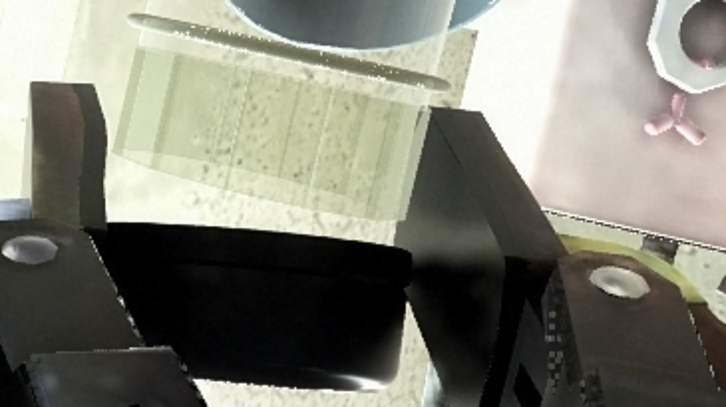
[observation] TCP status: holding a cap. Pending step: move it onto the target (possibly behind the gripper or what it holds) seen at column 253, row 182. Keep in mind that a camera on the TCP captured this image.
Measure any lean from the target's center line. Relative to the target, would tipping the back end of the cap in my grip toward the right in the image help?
No
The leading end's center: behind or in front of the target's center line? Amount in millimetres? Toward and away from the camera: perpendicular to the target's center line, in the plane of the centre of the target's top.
Unclear from this view: probably between 5.0 mm in front and 7.0 mm behind. A closer look or another angle would help.
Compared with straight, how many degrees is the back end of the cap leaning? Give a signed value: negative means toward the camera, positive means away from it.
-11°
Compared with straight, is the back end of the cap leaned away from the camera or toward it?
Toward the camera
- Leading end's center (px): (239, 239)
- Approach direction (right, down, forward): [0.22, -0.97, -0.05]
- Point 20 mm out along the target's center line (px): (214, 346)
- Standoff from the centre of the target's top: 6.9 mm
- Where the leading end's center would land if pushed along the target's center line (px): (253, 182)
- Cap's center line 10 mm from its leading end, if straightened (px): (220, 321)
